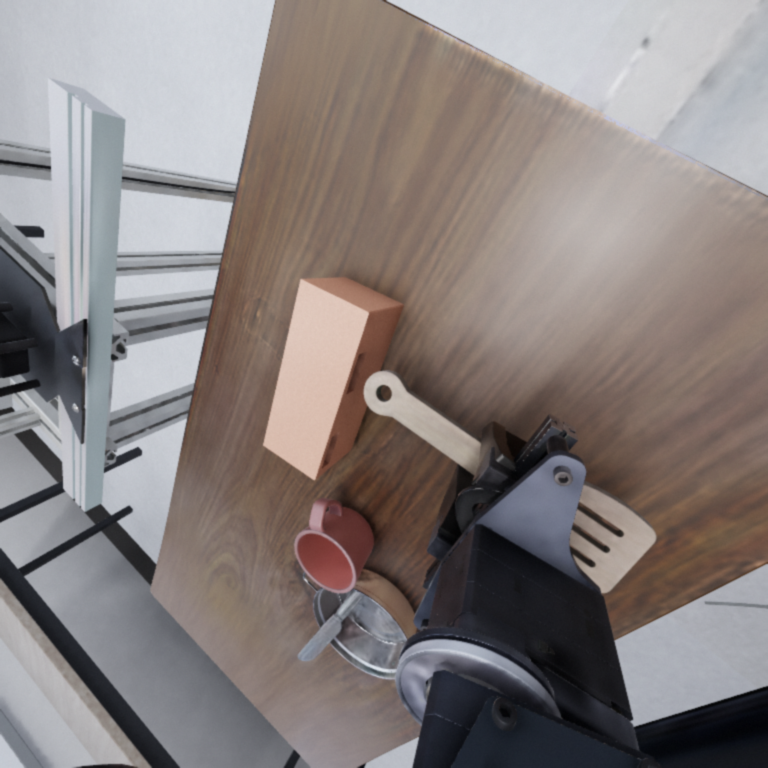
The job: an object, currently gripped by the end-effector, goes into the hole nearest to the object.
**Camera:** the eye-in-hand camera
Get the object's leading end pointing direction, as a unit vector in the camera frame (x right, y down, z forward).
[-0.79, -0.54, 0.29]

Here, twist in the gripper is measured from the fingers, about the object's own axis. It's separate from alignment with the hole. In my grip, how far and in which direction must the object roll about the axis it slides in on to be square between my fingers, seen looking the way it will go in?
12° counterclockwise

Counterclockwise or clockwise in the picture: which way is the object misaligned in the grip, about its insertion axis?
clockwise

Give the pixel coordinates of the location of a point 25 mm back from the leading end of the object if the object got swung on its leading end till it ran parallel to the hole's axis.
(405, 401)

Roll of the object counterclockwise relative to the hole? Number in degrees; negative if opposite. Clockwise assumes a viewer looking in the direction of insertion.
-11

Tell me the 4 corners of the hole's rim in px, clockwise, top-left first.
(359, 354), (366, 351), (353, 390), (345, 394)

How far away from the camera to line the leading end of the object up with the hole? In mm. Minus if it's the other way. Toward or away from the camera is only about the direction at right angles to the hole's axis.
3.9

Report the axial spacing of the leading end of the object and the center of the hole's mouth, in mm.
10.5

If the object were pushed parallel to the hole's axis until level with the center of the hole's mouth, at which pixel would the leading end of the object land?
(353, 372)

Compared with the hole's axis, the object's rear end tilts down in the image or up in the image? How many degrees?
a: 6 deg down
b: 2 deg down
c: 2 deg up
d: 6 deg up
a

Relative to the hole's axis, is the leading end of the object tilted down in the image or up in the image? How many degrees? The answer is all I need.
6 deg up

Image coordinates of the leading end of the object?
(368, 380)

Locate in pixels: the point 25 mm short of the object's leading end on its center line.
(403, 405)

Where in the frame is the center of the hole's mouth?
(356, 373)
